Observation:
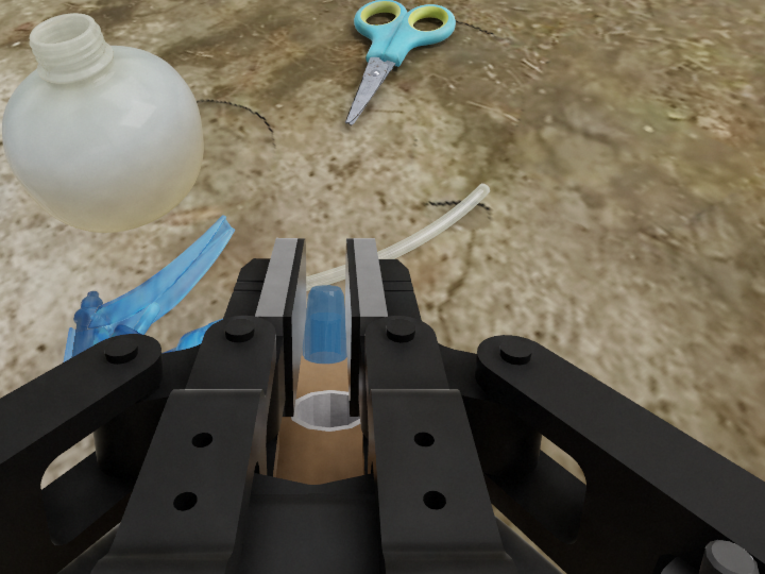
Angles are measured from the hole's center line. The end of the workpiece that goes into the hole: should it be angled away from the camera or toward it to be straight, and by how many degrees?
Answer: Away from the camera, 4.2°

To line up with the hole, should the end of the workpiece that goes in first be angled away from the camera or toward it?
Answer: away

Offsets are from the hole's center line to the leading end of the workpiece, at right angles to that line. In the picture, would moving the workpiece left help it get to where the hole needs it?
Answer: No
